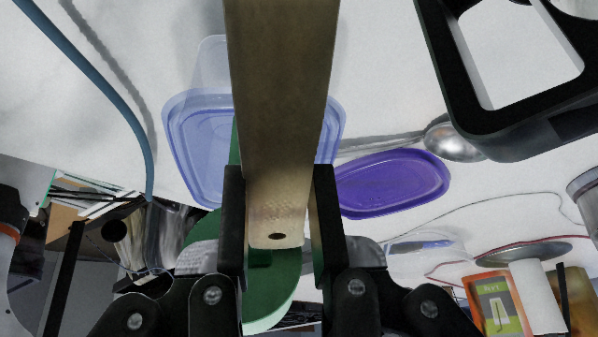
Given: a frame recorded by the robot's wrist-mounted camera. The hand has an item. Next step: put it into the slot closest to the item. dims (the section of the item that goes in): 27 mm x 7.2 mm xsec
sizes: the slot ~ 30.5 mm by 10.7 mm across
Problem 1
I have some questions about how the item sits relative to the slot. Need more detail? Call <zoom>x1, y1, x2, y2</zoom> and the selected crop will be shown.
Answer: <zoom>150, 87, 400, 337</zoom>
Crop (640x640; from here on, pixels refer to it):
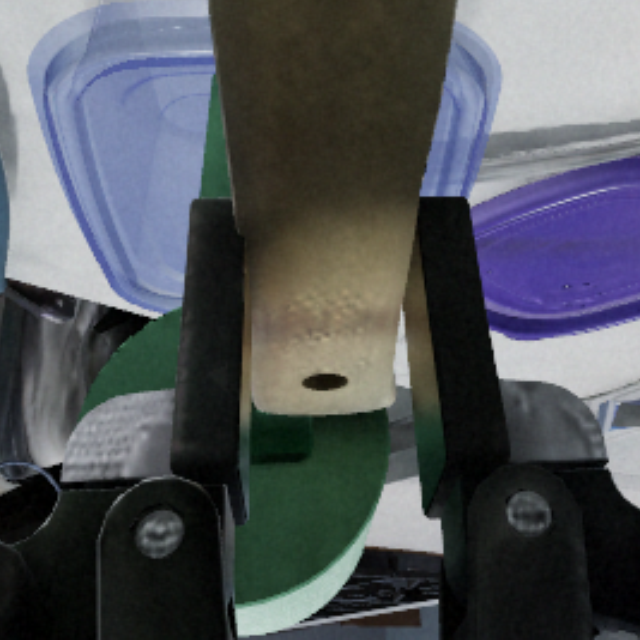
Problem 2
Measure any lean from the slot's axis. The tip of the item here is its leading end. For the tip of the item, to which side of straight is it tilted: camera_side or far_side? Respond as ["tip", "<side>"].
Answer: ["tip", "camera_side"]
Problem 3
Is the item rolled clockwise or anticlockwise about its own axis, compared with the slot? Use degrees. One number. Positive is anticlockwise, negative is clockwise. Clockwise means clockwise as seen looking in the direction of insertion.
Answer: 0
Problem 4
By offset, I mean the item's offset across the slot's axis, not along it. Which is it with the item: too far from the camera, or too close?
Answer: Too far from the camera, 4 mm.
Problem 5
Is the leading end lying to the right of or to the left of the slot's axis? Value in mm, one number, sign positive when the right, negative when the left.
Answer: 18
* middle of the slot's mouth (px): (233, 437)
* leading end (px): (325, 400)
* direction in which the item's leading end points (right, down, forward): [-0.06, 0.53, 0.85]
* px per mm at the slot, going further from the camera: 5.1
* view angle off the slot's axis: 16°
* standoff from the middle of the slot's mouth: 3 mm
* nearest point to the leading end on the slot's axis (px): (232, 434)
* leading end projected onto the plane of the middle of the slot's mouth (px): (325, 405)
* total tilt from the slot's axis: 3°
